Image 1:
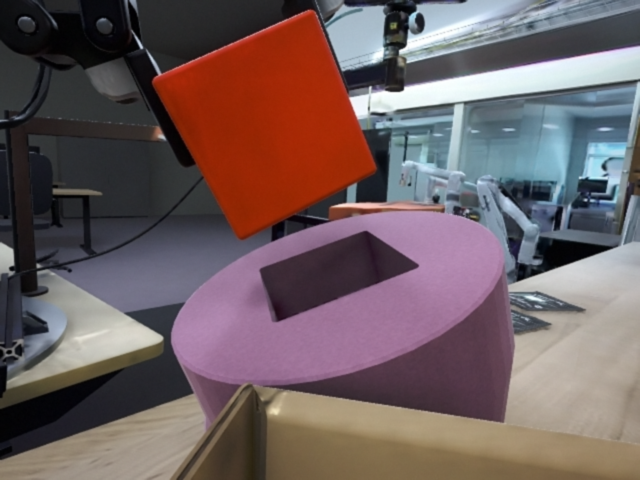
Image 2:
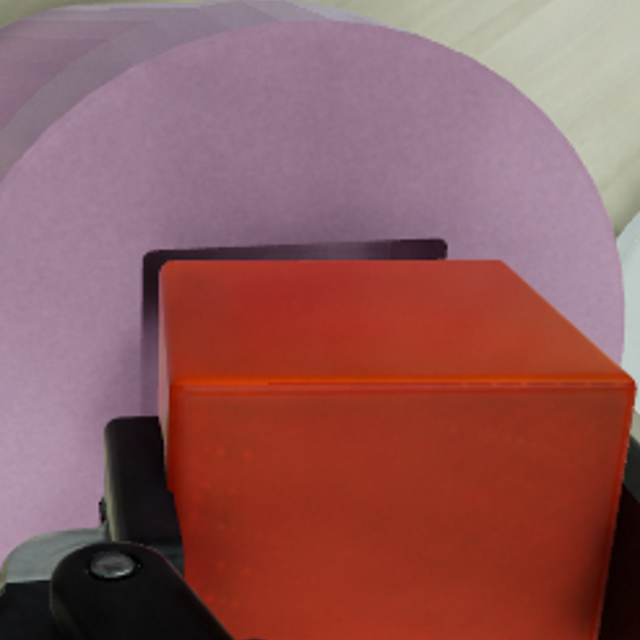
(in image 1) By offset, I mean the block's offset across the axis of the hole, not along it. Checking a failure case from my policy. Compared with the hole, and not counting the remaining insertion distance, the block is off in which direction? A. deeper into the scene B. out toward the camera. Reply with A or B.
A
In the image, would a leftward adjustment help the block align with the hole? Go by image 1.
No
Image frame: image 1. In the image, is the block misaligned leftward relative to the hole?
Yes
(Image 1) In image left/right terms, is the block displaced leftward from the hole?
Yes
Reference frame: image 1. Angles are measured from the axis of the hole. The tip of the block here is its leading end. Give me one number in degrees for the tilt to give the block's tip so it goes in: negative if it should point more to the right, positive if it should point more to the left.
+9°
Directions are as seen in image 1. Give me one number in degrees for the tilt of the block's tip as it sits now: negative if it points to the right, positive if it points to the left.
-9°
